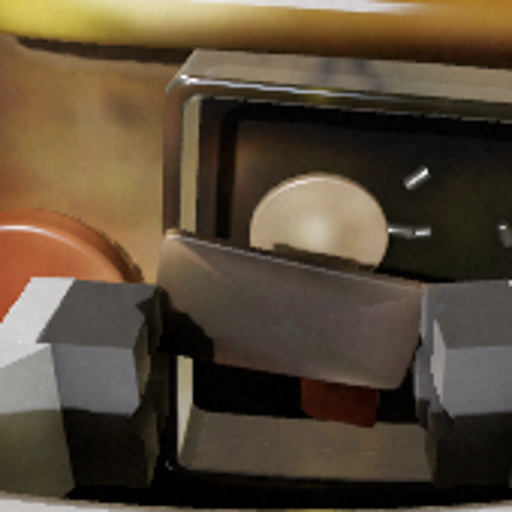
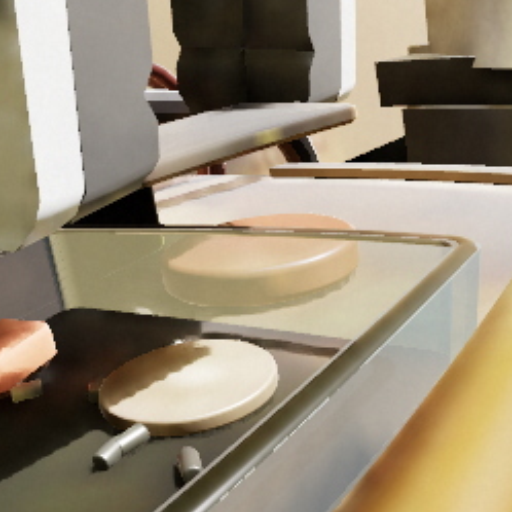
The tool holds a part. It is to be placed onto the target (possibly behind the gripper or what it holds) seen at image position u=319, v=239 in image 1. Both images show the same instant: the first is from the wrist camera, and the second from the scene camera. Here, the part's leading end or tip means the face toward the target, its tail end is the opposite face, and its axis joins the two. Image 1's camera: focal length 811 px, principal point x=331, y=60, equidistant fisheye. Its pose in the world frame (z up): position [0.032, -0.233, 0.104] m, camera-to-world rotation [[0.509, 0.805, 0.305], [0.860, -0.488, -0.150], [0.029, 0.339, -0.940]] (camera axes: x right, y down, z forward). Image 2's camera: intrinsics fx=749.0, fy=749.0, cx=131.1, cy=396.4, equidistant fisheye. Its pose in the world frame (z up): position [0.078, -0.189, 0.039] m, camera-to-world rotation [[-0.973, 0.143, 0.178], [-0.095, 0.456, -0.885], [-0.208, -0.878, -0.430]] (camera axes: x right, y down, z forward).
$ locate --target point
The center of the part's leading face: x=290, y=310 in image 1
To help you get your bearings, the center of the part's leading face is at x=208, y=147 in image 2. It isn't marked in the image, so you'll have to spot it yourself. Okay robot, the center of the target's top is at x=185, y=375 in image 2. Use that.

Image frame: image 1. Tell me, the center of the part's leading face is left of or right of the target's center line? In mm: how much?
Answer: 3.7 mm left
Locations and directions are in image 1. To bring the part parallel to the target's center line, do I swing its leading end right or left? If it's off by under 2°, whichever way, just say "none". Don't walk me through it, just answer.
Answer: none
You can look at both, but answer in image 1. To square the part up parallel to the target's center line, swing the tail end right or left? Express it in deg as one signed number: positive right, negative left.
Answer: -1
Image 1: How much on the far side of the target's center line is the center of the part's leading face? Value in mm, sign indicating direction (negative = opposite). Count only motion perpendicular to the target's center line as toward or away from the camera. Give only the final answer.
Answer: -5.7
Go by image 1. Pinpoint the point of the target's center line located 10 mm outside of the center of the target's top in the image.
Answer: x=320, y=279
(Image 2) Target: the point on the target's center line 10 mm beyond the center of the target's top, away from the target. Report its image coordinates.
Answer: x=168, y=290
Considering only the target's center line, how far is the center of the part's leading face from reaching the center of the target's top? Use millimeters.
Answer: 24.1 mm
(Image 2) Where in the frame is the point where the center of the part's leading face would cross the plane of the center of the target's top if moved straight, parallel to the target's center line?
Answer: x=246, y=365
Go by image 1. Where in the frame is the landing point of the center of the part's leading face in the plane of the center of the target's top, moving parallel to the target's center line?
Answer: x=293, y=205
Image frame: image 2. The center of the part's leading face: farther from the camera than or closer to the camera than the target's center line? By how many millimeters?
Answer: 0.2 mm closer
